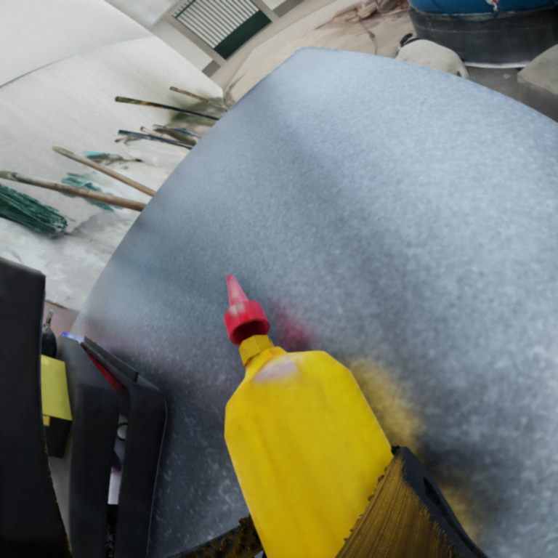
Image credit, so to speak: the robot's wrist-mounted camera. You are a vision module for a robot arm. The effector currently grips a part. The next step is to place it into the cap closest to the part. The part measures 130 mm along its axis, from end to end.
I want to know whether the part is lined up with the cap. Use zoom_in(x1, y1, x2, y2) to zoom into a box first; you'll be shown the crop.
zoom_in(140, 250, 320, 430)
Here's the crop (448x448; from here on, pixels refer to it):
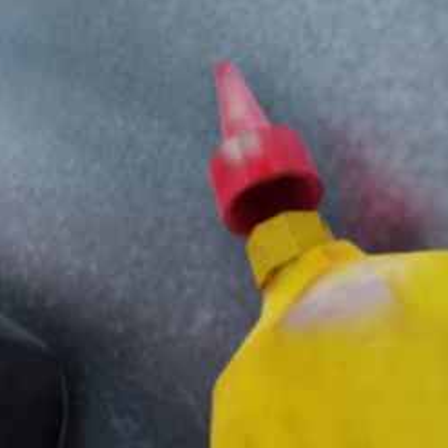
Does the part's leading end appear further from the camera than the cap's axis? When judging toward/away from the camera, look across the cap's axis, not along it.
Yes
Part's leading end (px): (287, 235)
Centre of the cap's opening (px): (273, 205)
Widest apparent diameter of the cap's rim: 92 px
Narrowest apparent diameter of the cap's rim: 51 px
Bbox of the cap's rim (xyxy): [228, 175, 317, 232]
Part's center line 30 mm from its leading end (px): (342, 385)
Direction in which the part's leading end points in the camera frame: [-0.33, -0.66, 0.68]
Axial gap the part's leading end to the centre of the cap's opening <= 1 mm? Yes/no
No
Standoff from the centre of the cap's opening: 6 mm
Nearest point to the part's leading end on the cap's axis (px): (283, 231)
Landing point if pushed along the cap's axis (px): (277, 210)
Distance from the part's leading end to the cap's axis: 2 mm
